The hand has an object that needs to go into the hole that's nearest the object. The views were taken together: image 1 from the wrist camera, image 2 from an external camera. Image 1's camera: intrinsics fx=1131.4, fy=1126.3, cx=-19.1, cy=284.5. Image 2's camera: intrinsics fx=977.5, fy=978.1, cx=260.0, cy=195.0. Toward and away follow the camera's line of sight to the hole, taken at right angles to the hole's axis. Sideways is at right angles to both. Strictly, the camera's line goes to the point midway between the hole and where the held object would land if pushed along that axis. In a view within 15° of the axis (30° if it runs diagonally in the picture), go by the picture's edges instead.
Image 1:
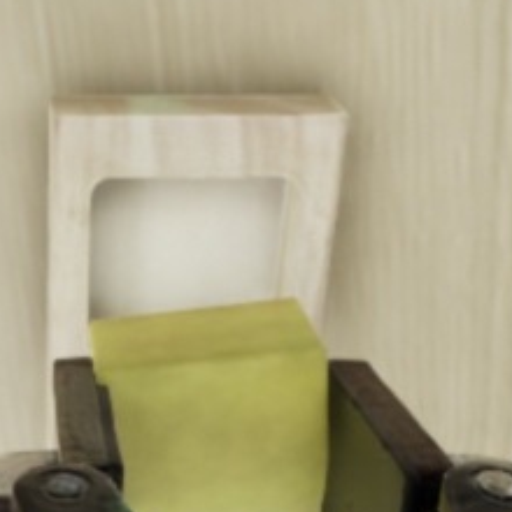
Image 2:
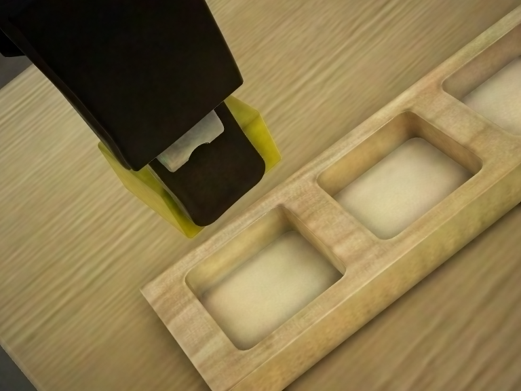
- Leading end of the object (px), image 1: (198, 394)
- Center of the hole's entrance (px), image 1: (190, 271)
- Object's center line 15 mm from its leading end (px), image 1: (214, 448)
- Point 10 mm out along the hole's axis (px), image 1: (199, 293)
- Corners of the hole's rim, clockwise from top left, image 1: (91, 177), (304, 176), (282, 358), (84, 359)
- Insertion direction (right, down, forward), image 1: [0.00, -0.42, 0.91]
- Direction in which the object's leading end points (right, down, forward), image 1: [0.02, -0.42, 0.91]
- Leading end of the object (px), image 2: (202, 174)
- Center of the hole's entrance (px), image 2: (262, 273)
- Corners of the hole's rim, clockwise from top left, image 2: (179, 276), (281, 201), (352, 270), (241, 355)
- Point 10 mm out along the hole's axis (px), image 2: (250, 252)
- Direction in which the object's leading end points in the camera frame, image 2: [0.35, 0.65, 0.68]
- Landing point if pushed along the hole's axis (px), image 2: (271, 290)
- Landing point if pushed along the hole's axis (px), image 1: (152, 265)
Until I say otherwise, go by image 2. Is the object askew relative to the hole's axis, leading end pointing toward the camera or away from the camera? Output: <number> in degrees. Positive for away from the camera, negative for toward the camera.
+1
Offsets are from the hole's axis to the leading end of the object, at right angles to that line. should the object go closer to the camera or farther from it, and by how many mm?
farther from the camera, 7 mm
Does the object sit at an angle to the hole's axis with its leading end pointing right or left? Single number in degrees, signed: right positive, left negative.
0
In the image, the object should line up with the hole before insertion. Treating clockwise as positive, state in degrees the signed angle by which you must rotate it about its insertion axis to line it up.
+8°
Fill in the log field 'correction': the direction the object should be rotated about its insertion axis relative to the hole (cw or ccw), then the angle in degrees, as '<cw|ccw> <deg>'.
cw 8
